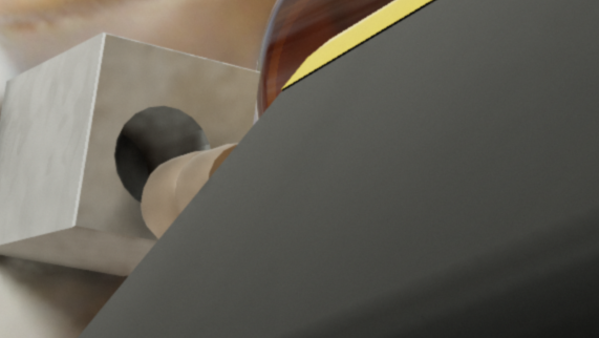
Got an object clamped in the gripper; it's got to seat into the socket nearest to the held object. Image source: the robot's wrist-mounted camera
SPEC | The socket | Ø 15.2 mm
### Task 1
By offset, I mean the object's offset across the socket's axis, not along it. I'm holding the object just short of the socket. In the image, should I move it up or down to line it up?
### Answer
up
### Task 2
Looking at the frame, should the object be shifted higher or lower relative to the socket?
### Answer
Higher
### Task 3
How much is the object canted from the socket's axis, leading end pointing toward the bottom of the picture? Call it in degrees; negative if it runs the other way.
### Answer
0
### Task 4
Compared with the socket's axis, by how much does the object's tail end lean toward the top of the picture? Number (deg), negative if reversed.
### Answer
0
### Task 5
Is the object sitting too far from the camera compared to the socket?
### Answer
No
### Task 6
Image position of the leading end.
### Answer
[170, 207]
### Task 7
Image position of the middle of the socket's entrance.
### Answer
[164, 157]
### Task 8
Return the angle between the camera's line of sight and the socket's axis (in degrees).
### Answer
24°
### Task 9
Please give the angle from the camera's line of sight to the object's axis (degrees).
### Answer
24°
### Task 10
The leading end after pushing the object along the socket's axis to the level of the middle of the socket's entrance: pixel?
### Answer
[165, 208]
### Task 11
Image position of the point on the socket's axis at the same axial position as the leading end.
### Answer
[168, 156]
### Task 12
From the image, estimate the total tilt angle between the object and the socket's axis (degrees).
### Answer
1°
